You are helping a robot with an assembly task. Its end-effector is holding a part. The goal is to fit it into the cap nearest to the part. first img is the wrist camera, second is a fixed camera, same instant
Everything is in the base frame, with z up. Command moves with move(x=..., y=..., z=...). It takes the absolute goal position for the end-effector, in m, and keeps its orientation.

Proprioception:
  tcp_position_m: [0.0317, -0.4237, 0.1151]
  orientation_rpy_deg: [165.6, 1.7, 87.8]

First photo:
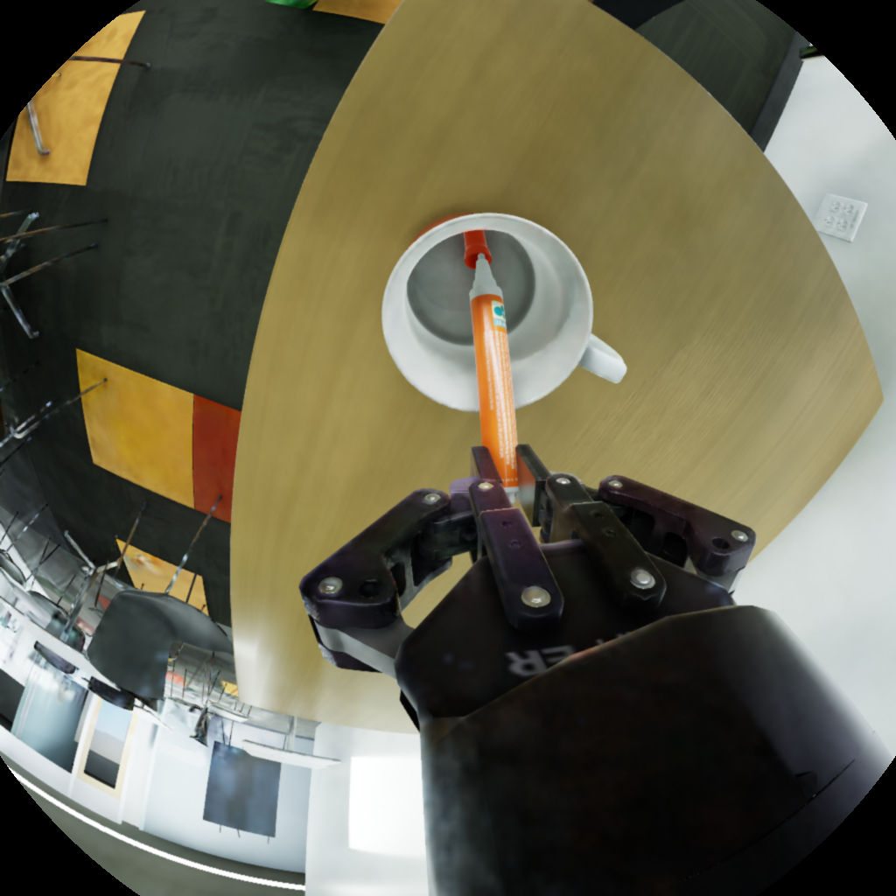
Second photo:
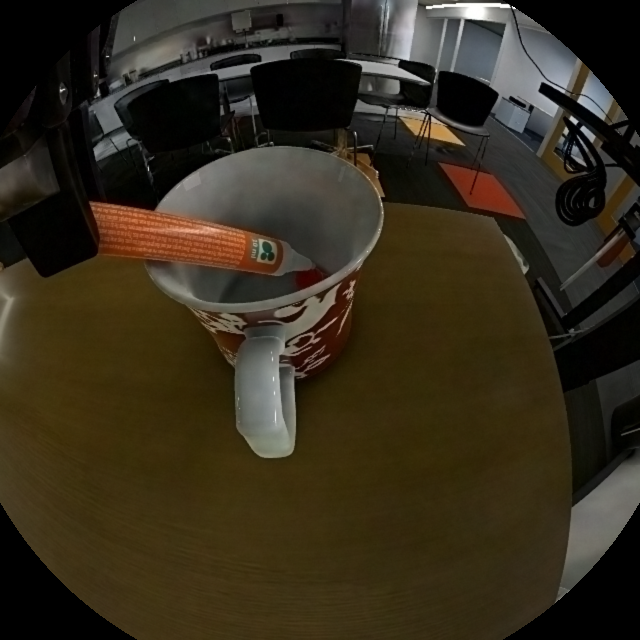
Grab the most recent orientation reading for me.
[165.6, 1.7, 87.8]
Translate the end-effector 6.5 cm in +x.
move(x=0.0967, y=-0.4237, z=0.1151)
